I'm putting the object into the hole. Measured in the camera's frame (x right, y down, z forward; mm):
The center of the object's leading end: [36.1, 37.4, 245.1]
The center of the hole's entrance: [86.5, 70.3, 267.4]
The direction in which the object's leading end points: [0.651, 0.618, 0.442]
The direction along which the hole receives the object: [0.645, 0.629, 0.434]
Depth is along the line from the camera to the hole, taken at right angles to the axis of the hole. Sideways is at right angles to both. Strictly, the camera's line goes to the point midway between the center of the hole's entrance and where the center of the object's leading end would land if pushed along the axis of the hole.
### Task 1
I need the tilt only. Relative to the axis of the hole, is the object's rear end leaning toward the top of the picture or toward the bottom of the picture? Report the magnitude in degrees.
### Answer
down, 1°
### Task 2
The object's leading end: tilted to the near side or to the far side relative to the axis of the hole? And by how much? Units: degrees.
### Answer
far side, 1°
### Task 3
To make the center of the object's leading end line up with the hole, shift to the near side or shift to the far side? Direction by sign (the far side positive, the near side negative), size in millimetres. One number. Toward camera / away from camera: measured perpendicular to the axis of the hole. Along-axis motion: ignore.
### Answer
-5.3
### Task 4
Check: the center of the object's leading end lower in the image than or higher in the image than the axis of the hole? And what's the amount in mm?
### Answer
lower, 11.8 mm
